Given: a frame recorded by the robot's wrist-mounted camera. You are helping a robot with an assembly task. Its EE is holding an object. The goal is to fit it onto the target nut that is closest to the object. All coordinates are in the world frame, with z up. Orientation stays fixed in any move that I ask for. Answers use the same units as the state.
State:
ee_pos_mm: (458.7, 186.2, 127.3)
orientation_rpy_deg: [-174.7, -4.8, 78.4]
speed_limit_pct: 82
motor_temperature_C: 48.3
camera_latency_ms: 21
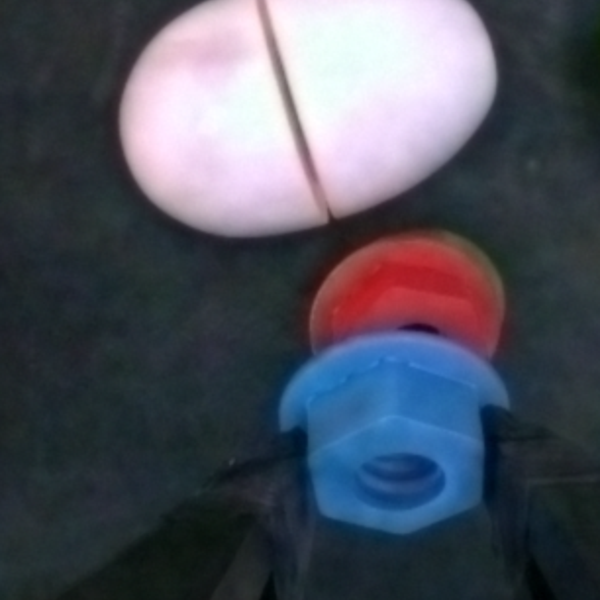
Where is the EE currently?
(458.7, 186.2, 127.3)
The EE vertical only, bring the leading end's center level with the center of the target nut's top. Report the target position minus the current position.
(0.0, 0.0, -12.4)
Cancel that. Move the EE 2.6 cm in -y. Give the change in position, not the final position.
(0.0, -26.0, 0.0)
